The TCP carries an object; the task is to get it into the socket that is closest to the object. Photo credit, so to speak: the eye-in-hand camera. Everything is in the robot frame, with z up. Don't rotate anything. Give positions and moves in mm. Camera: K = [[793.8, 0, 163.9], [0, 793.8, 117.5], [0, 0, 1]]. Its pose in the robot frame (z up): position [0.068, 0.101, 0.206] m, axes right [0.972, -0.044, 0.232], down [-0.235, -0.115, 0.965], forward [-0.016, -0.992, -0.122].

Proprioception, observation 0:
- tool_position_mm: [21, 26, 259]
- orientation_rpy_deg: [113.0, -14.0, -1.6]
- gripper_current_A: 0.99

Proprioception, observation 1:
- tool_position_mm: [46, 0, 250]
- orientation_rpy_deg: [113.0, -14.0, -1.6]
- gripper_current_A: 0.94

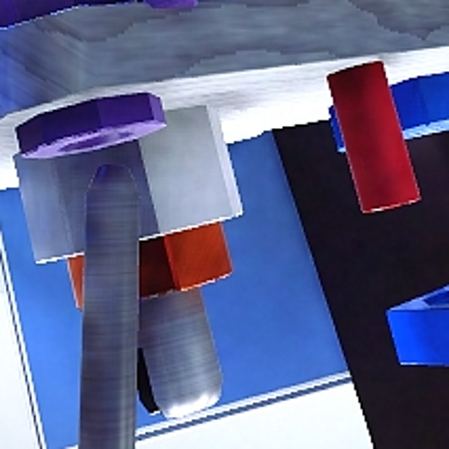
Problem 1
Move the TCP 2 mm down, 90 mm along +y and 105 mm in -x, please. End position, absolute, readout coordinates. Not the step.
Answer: [-59, 90, 248]
